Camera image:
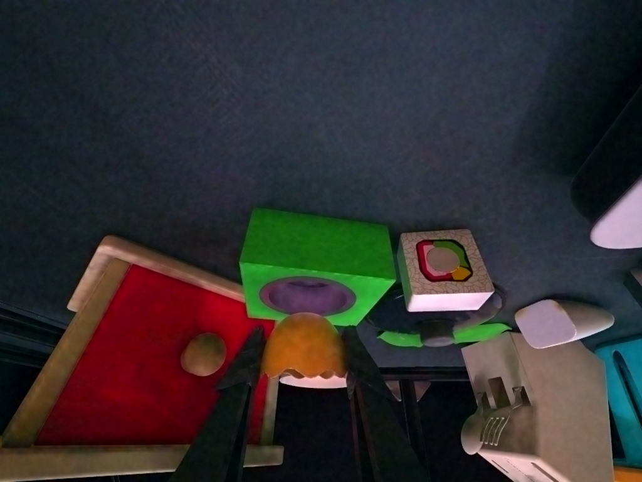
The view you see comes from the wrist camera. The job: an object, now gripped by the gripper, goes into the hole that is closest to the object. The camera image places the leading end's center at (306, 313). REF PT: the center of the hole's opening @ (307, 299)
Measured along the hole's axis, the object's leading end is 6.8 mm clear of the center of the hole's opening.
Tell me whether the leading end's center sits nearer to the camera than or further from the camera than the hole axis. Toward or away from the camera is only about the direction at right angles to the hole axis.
Further
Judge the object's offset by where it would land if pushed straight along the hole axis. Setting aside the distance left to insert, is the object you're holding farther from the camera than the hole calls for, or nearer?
Farther
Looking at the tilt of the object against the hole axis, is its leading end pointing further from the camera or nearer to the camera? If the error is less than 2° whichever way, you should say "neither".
Nearer
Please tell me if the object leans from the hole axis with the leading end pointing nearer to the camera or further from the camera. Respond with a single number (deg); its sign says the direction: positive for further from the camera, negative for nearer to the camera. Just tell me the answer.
-7
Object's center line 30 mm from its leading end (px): (303, 376)
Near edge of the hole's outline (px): (309, 281)
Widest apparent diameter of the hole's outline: 78 px
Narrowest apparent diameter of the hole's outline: 32 px
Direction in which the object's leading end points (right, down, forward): [0.01, -0.87, 0.49]
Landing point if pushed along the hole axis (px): (306, 301)
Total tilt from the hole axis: 8°
